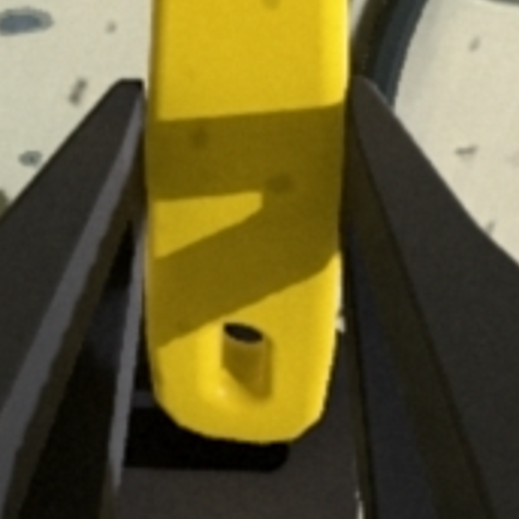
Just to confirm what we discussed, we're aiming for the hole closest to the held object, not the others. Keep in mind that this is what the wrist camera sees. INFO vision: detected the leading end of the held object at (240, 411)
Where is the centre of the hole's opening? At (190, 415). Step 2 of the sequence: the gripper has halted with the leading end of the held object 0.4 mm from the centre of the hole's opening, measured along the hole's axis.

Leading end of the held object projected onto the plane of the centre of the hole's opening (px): (240, 412)
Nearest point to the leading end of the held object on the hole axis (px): (190, 413)
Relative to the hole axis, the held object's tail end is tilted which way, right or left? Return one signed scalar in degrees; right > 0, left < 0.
0
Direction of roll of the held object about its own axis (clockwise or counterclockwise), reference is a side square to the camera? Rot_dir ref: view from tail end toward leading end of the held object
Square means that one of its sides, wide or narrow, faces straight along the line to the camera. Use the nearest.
Clockwise
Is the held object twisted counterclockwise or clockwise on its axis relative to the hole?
Clockwise
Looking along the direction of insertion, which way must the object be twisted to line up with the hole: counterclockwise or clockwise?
counterclockwise
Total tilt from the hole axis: 0 deg
